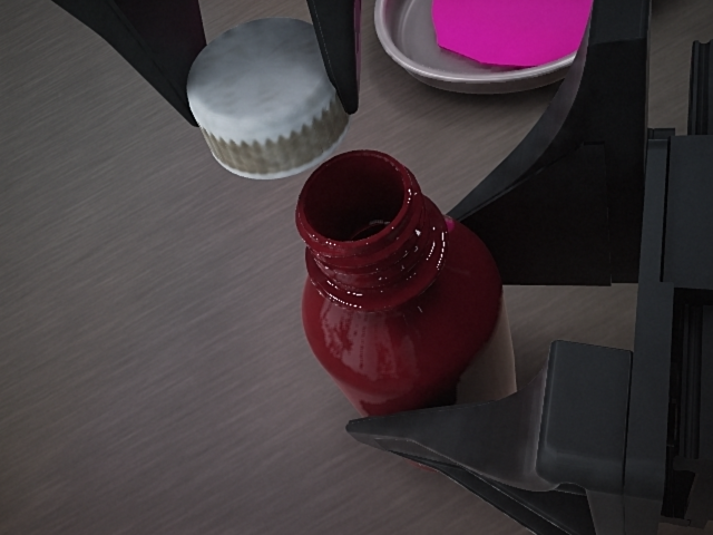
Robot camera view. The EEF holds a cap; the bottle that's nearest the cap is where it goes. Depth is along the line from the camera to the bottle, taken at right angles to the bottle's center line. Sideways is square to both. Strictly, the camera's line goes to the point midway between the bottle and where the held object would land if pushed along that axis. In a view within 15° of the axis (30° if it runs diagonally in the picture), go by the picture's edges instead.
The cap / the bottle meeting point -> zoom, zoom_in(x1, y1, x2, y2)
zoom_in(160, 40, 510, 390)
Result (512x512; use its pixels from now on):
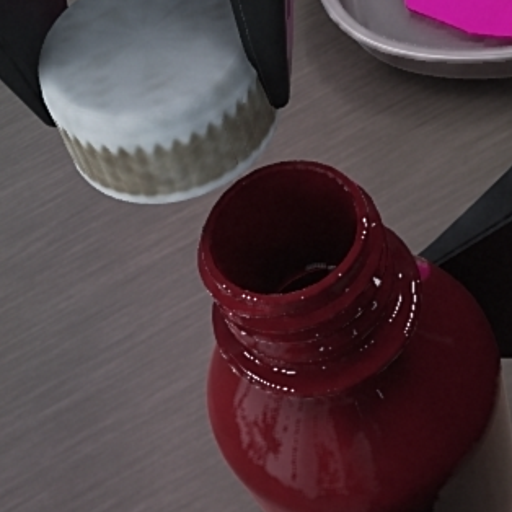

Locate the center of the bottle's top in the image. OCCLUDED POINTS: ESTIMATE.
[282, 228]

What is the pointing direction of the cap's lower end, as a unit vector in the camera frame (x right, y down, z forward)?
[0.17, 0.53, 0.83]

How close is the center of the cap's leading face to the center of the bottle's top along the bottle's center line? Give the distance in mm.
11 mm

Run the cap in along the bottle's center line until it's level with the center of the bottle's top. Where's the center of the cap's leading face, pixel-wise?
[200, 169]

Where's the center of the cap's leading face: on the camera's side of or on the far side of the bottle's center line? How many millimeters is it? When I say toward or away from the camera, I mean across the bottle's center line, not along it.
16 mm to the far side

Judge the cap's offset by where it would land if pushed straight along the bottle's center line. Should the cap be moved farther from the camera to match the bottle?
No

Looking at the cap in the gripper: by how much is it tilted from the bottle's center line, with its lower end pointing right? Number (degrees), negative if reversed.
-5.2

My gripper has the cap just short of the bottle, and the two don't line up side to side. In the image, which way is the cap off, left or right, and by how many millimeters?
Left, 7 mm

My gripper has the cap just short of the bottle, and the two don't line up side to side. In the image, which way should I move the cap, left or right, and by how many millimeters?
Right, 7 mm
